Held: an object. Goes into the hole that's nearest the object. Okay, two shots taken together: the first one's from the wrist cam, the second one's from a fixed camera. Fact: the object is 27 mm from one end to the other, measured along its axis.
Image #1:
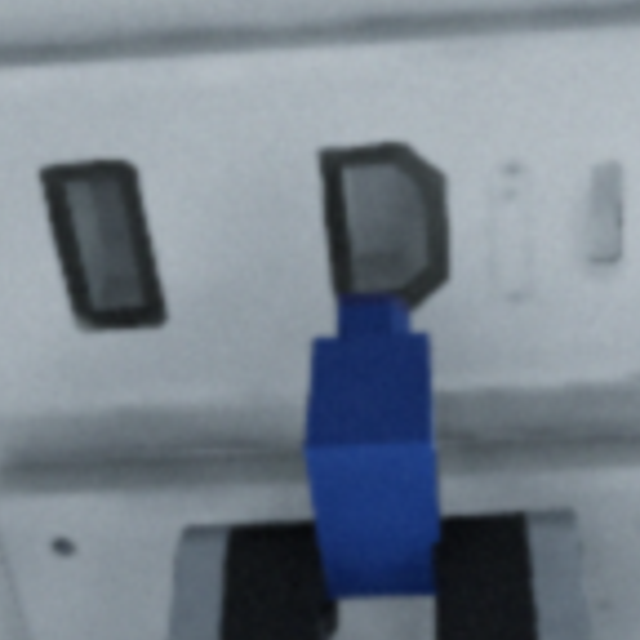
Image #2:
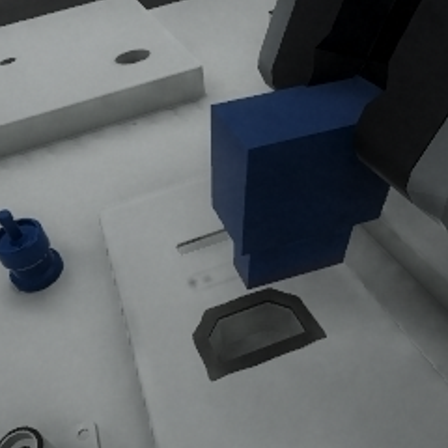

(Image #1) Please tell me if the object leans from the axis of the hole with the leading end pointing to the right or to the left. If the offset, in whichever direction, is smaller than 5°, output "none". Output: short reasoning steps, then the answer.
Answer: Leading end at x=379, y=351
20 mm back along its center line: x=377, y=475
If it were straight, that would be at x=375, y=460
The difference has a component of 3.0 px to the right
At about 9.88 px/mm, that's 3.0 / 9.88 = 0.3 mm
Its tail end leans asin(0.3 / 20) = 1° that way, so its leading end points to the left
Final answer: none

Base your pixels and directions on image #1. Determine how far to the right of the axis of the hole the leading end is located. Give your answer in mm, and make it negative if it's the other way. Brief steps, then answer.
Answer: Leading end at x=379, y=351, hole at x=386, y=231
Gap along the axis ≈ 18.6 mm
Pushed straight in, it lands at x=381, y=273
Its miss has a component of 3.4 px to the left
Scale that way ≈ 7.74 px/mm
Offset = 3.4 / 7.74 = 0.4 mm
Final answer: -0.4

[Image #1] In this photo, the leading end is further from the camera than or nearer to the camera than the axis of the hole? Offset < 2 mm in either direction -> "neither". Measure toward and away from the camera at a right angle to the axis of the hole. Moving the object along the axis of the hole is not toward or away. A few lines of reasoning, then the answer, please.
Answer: Image #1: leading end at x=379, y=351, hole at x=386, y=231
Image #2: leading end at x=284, y=259, hole at x=252, y=327
Let g be the gap along the axis, d the offset away from image #1's camera, and s the offset to the right in image #1
s ≈ -0.4 mm
In image #1 it looks 13.9 mm out along the axis: 0.46 g + 0.89 d = 13.9
In image #2 it looks 6.0 mm across the axis (right is positive): 0.96 d - 0.27 s = 6.0
Solving: g = 18.3 mm, d = 6.1 mm
Final answer: Further

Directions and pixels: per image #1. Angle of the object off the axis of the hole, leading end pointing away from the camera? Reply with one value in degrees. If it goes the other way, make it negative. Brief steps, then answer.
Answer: Leading end at x=379, y=351
20 mm back along its center line: x=377, y=475
If it were straight, that would be at x=375, y=460
The difference has a component of 14.9 px further from the camera
At about 7.75 px/mm, that's 14.9 / 7.75 = 1.9 mm
Its tail end leans asin(1.9 / 20) = 5° that way, so its leading end points nearer to the camera
Final answer: -5

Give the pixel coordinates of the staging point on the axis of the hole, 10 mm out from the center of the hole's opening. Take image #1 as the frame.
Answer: x=385, y=269

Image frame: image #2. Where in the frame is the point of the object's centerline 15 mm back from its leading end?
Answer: x=296, y=186

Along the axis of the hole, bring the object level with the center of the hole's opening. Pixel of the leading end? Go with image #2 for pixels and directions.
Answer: x=282, y=321

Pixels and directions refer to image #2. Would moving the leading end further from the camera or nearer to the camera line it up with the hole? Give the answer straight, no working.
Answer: Nearer

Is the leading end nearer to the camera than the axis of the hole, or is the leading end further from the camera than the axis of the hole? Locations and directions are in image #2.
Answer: Further
